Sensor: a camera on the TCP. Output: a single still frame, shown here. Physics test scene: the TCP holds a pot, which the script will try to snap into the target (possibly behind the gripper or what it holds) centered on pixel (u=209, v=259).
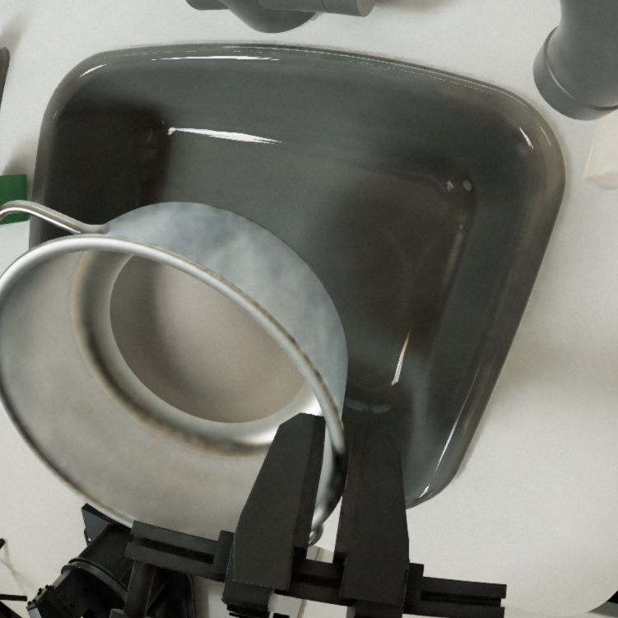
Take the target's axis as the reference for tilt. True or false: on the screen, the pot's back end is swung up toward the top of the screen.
False

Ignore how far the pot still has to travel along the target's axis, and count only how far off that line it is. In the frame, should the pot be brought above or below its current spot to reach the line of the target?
Above

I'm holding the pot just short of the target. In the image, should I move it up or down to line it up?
up

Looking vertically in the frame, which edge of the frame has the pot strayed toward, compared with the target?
The bottom edge
